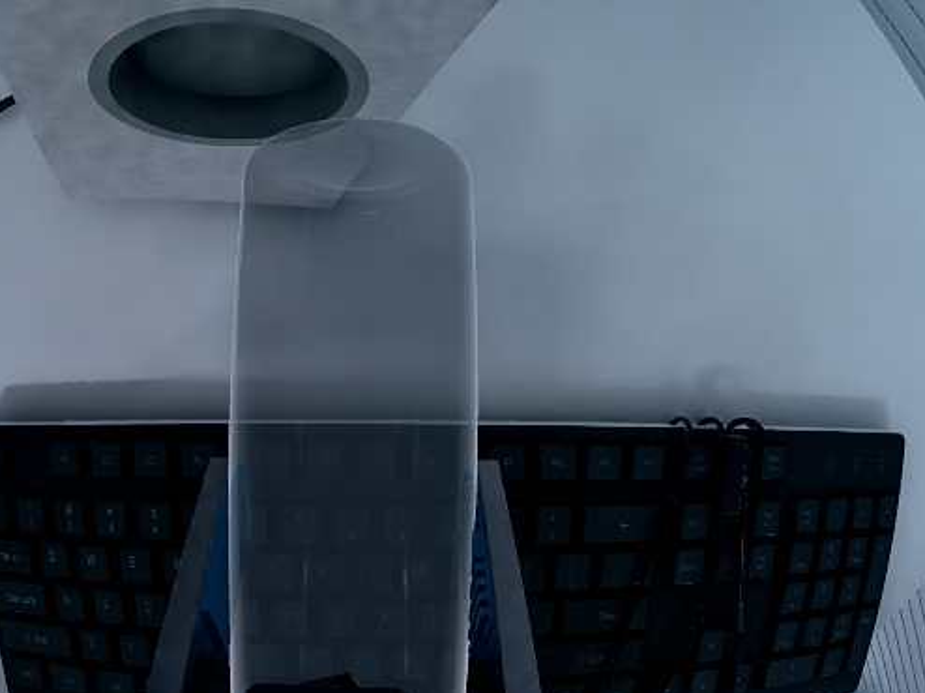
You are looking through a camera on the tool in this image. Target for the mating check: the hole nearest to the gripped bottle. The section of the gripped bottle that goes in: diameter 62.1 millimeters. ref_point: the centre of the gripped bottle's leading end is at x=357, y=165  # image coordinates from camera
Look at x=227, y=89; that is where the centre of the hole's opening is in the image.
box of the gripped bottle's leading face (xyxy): [252, 112, 462, 204]
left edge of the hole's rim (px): x=111, y=94
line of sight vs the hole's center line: 60 degrees
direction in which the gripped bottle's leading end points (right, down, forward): [0.02, -1.00, -0.01]
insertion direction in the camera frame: [0.02, -1.00, -0.06]
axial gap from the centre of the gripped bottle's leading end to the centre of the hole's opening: 16.3 mm
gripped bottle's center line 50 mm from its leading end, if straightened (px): x=354, y=342
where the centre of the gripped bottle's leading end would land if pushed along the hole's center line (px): x=358, y=114
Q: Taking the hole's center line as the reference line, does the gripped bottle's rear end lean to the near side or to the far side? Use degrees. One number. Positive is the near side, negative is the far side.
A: 3
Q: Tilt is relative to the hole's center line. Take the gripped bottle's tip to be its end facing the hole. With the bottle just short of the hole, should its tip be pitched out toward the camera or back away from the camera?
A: Out toward the camera
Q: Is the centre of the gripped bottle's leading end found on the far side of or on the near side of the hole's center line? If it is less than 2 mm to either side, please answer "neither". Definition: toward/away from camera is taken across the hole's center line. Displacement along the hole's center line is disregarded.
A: far side
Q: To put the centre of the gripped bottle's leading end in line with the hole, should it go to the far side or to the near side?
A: near side
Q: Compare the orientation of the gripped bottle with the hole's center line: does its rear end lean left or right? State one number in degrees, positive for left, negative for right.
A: 0
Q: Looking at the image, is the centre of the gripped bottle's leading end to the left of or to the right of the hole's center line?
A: right
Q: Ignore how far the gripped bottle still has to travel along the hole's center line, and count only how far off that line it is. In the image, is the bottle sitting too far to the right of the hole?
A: Yes
